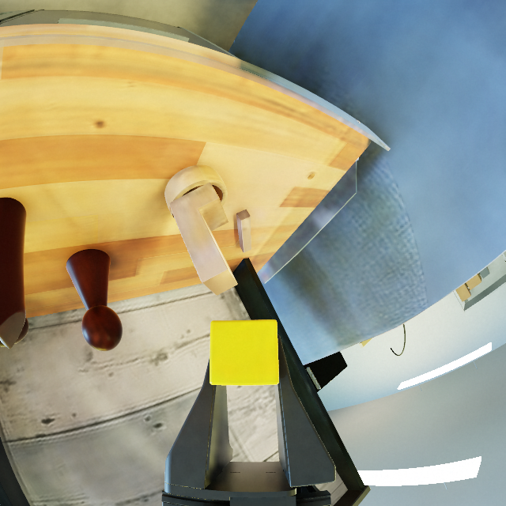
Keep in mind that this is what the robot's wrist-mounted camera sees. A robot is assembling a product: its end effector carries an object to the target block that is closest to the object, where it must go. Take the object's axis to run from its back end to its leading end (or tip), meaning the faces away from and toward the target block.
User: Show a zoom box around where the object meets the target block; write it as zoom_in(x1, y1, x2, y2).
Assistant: zoom_in(150, 260, 330, 440)
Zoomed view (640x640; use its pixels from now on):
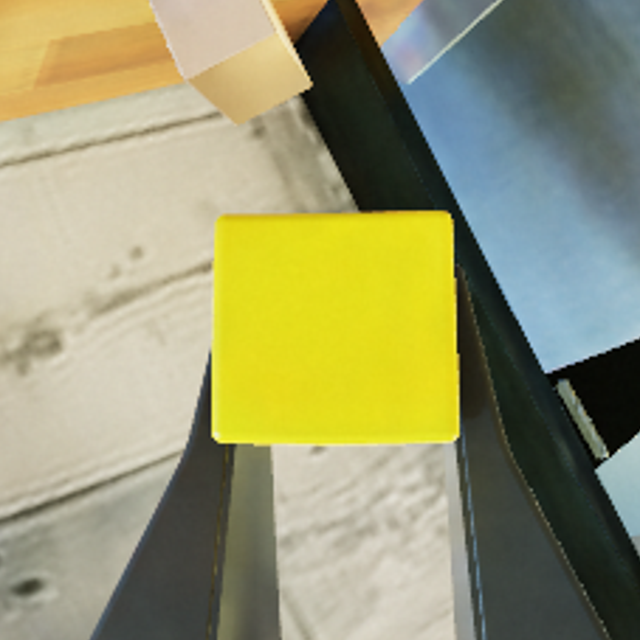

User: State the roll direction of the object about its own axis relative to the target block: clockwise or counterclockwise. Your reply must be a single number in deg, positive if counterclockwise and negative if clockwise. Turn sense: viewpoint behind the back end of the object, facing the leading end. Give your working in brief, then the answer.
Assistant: Across its leading end, its midline runs from (252, 246) to (442, 243)
Matched to the target block, that would run from (254, 247) to (442, 241)
So it's rolled about 5° clockwise
So: -5

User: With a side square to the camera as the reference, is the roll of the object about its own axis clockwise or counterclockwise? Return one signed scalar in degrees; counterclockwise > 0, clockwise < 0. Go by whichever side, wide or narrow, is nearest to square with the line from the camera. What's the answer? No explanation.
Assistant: 4

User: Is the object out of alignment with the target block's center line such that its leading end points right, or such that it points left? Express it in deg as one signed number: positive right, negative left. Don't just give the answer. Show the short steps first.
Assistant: Leading end at (347, 245)
20 mm back along its center line: (348, 375)
If it were straight, that would be at (408, 361)
The difference has a component of 59.0 px left
At about 6.72 px/mm, that's 59.0 / 6.72 = 8.8 mm
Its back end leans asin(8.8 / 20) = 26° that way, so its leading end points right
So: 26

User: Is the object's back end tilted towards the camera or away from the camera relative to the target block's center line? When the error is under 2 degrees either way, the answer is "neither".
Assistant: neither

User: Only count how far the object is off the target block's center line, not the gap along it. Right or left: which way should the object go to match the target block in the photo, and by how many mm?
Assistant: Left, 1.2 mm

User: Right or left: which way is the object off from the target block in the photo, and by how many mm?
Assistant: Right, 1.2 mm
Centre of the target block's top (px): (256, 84)
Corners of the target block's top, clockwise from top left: (183, 82), (280, 32), (317, 85), (237, 127)
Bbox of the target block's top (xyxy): [183, 32, 317, 127]
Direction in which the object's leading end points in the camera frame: [-0.02, -0.90, 0.43]
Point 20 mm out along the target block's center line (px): (312, 196)
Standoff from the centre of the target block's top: 28.4 mm
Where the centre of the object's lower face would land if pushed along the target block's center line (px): (267, 89)
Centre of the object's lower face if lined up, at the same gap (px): (337, 246)
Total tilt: 26 degrees
